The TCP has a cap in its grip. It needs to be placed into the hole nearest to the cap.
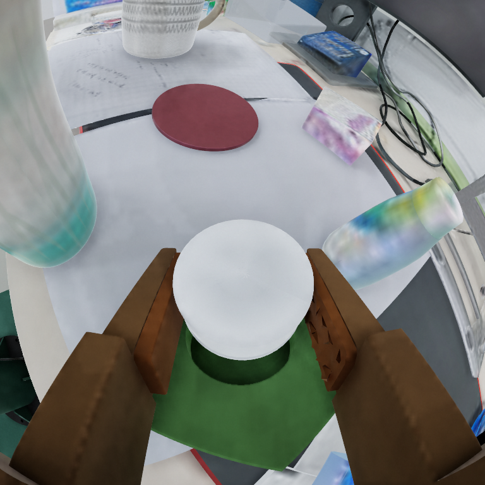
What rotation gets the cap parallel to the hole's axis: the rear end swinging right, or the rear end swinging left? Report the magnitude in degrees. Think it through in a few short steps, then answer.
Leading end at (242, 301)
10 mm back along its center line: (243, 285)
If it were straight, that would be at (242, 276)
The difference has a component of 0.5 px right
At about 4.51 px/mm, that's 0.5 / 4.51 = 0.1 mm
Its rear end leans asin(0.1 / 10) = 1° that way, so its leading end points left
=> 1° left

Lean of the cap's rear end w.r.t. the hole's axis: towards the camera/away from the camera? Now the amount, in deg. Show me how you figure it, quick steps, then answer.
Leading end at (242, 301)
10 mm back along its center line: (243, 285)
If it were straight, that would be at (242, 276)
The difference has a component of 8.2 px towards the camera
At about 3.48 px/mm, that's 8.2 / 3.48 = 2.4 mm
Its rear end leans asin(2.4 / 10) = 14° that way, so its leading end points away from the camera
=> 14° towards

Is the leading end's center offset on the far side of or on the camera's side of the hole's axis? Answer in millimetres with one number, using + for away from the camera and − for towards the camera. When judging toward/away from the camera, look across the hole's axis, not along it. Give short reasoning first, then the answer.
Leading end at (242, 301), hole at (240, 332)
Gap along the axis ≈ 16.3 mm
Pushed straight in, it lands at (241, 330)
Its miss has a component of 1.6 px away from the camera
Scale that way ≈ 2.81 px/mm
Offset = 1.6 / 2.81 = 0.6 mm
=> 0.6

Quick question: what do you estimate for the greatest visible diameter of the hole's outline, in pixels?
110

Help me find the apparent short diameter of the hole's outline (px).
95

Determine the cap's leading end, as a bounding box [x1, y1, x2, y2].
[183, 251, 300, 360]

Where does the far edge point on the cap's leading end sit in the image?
(243, 251)

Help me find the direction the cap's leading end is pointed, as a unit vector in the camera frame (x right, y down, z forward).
[-0.02, 0.57, 0.82]

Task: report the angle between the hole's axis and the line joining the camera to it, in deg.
27
